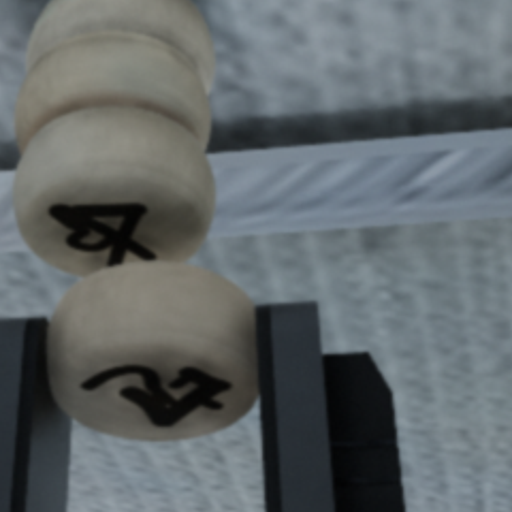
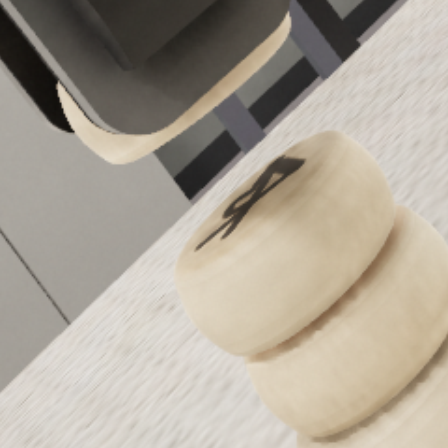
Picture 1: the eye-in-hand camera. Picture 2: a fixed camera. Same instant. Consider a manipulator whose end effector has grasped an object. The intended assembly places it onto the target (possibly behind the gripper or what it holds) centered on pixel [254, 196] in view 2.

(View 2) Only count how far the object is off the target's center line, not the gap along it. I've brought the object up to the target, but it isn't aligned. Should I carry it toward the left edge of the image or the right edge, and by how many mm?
The left edge, 2.3 mm
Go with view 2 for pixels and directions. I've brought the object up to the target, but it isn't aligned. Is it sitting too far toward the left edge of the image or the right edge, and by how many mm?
The right edge, 2.3 mm
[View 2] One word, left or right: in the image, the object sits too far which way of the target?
right
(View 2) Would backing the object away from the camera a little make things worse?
No
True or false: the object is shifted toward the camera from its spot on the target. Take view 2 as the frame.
True
